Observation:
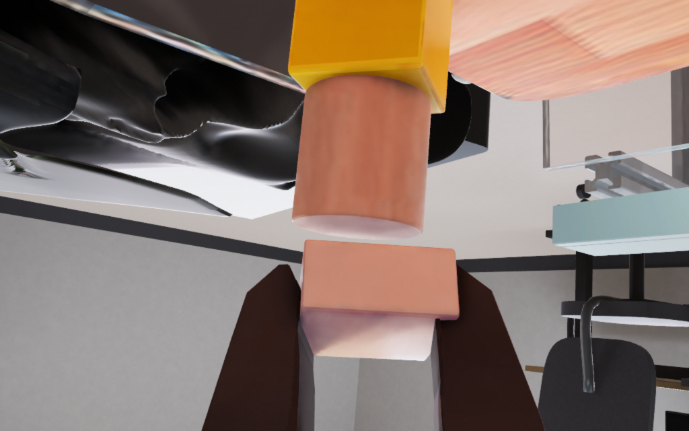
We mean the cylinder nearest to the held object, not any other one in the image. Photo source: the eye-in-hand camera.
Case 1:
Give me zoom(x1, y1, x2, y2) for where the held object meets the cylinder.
zoom(240, 120, 530, 410)
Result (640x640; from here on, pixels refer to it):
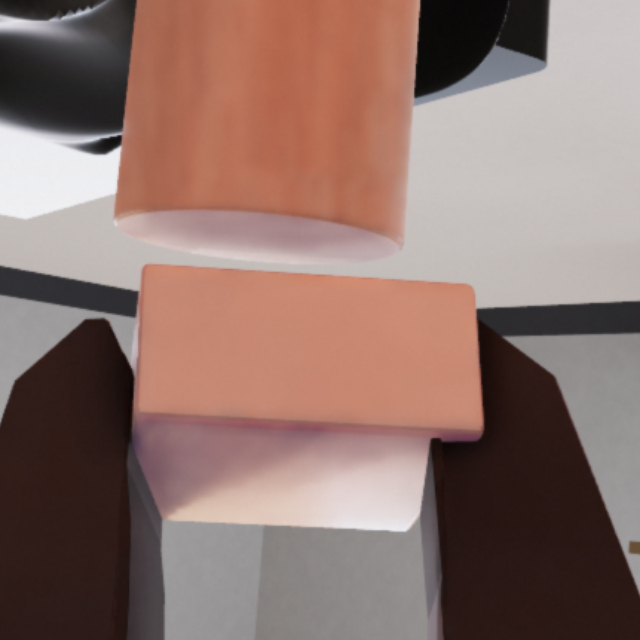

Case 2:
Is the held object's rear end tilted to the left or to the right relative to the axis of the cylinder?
right

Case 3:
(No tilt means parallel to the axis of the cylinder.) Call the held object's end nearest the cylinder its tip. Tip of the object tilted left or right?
Left

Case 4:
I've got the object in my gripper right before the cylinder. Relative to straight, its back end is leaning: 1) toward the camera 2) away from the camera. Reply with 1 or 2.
1

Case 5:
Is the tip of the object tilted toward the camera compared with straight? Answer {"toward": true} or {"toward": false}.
{"toward": false}

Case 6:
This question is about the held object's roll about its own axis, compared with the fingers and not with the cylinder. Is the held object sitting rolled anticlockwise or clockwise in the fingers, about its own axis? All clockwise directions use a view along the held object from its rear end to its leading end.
clockwise

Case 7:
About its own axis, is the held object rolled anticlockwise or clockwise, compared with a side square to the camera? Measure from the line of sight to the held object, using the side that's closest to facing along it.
clockwise

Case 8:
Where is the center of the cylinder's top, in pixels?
[257, 240]

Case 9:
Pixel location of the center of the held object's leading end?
[286, 337]

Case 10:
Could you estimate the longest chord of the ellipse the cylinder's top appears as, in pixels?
292 px

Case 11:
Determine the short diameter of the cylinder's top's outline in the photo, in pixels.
49 px

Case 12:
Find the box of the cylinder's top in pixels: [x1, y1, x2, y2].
[112, 210, 403, 265]

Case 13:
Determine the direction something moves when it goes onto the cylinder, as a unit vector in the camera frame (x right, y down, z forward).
[0.09, -0.98, 0.19]

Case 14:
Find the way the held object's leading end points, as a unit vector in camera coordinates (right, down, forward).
[0.02, -0.87, 0.50]

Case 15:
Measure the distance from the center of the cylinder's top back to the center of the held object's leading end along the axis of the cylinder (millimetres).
9.5 mm

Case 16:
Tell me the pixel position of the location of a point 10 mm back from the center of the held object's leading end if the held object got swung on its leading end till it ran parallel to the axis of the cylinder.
[278, 440]

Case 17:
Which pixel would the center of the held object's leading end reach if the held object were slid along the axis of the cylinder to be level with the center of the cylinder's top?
[294, 242]

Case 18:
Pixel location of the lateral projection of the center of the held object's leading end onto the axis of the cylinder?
[249, 334]

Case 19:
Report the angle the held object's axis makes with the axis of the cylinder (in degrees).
20°
